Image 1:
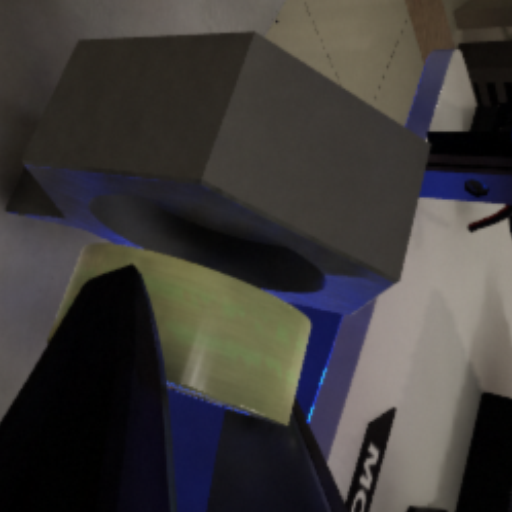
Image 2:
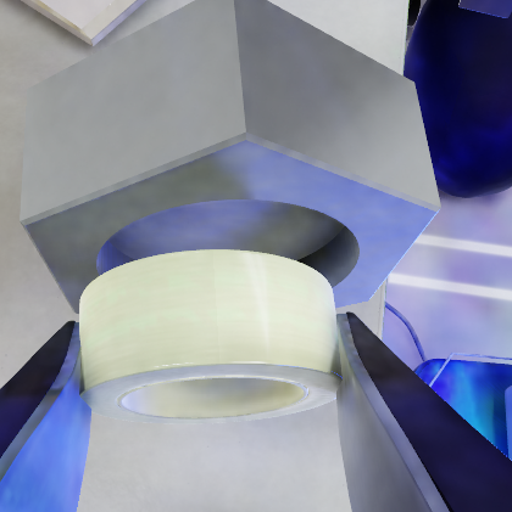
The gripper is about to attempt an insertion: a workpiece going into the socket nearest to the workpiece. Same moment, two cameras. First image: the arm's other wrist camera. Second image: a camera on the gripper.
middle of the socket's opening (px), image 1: x=205, y=248
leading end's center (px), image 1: x=195, y=289
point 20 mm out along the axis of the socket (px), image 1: x=171, y=346
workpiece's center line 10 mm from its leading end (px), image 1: x=178, y=341
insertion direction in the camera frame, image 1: [0.31, -0.88, 0.35]
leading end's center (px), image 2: x=208, y=306
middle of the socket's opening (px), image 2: x=229, y=270
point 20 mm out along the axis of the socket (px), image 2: x=236, y=367
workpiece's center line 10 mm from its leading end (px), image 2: x=211, y=358
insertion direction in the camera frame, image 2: [-0.06, -0.95, 0.31]
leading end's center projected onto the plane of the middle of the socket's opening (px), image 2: x=205, y=261
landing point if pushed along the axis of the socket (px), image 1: x=211, y=243
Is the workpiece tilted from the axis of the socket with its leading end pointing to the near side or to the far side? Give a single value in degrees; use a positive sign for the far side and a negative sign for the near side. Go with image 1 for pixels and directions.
0
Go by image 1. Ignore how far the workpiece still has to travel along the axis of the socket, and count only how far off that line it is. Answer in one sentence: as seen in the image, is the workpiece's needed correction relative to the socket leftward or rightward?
Its needed correction is leftward.
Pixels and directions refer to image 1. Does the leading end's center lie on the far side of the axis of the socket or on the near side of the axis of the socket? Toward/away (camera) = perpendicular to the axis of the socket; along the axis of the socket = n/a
near side
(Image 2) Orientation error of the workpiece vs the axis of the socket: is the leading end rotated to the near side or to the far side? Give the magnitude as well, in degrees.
1° to the far side
